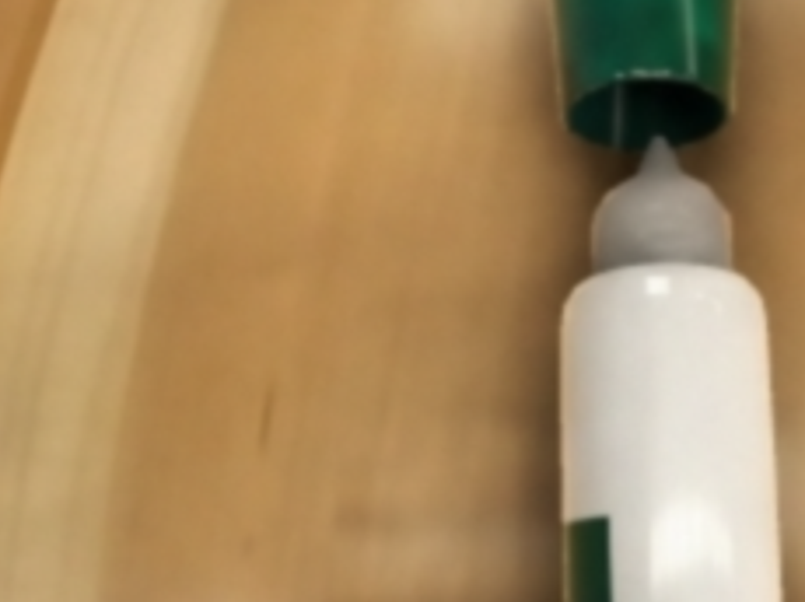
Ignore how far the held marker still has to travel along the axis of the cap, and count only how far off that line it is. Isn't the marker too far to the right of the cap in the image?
Yes
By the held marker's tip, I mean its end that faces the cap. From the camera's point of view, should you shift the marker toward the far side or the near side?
The near side
